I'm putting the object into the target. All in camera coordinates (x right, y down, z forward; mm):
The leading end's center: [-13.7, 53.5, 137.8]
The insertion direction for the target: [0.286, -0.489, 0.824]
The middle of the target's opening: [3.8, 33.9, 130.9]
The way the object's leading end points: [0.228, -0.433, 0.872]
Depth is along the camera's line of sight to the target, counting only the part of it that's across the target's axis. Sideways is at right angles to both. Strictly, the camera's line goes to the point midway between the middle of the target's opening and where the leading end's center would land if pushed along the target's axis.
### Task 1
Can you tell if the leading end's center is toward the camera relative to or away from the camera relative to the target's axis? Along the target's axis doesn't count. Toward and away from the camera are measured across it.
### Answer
away
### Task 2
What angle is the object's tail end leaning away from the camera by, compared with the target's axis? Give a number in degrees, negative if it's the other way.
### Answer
-5
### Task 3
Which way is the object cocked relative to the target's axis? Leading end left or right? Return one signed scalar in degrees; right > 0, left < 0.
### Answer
-2
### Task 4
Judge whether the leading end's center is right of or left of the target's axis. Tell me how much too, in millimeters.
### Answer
left, 9.2 mm
